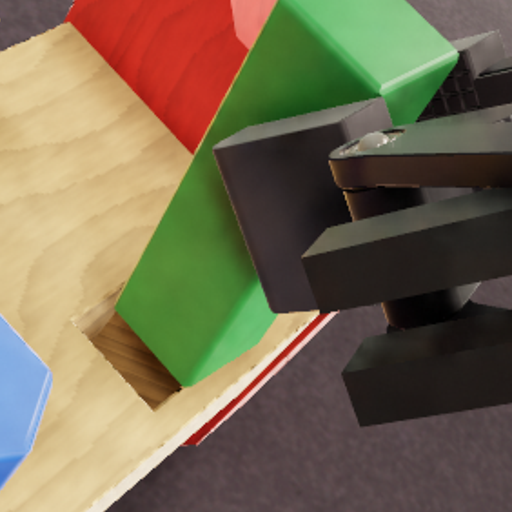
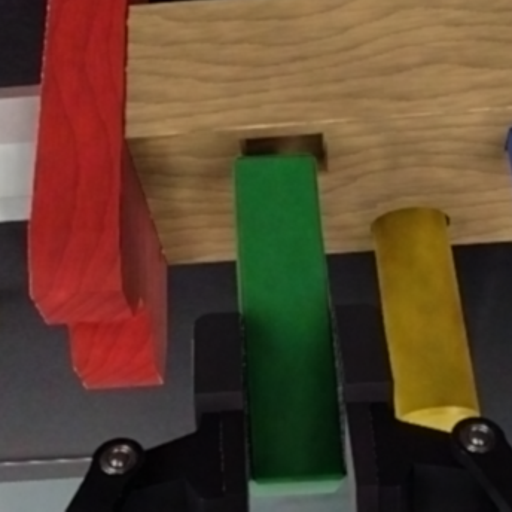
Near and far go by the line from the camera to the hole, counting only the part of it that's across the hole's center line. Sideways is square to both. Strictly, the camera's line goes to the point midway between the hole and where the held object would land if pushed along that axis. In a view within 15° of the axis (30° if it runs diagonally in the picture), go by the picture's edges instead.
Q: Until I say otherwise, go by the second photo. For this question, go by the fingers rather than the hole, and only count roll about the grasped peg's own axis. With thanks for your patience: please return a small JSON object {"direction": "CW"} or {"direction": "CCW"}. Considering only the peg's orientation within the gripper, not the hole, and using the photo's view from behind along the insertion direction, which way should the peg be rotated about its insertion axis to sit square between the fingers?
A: {"direction": "CCW"}
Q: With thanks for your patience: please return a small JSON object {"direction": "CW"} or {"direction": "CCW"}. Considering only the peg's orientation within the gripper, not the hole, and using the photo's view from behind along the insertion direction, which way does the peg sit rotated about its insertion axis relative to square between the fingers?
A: {"direction": "CW"}
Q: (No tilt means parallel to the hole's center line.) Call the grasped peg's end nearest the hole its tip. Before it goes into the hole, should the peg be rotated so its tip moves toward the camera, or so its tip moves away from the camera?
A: It should be rotated so its tip moves away from the camera.
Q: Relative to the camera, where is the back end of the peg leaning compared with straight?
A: Away from the camera
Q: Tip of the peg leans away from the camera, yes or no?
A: No
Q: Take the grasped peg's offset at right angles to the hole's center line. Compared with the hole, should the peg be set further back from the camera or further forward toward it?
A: Further back
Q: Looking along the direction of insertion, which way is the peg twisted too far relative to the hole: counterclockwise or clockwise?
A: clockwise
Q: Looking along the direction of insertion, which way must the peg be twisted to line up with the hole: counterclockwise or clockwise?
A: counterclockwise
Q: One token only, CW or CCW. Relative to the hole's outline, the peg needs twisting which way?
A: CCW
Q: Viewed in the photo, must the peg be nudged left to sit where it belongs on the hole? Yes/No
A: No
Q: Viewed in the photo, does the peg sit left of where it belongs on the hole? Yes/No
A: Yes
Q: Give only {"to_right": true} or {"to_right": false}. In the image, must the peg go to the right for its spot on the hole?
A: {"to_right": true}
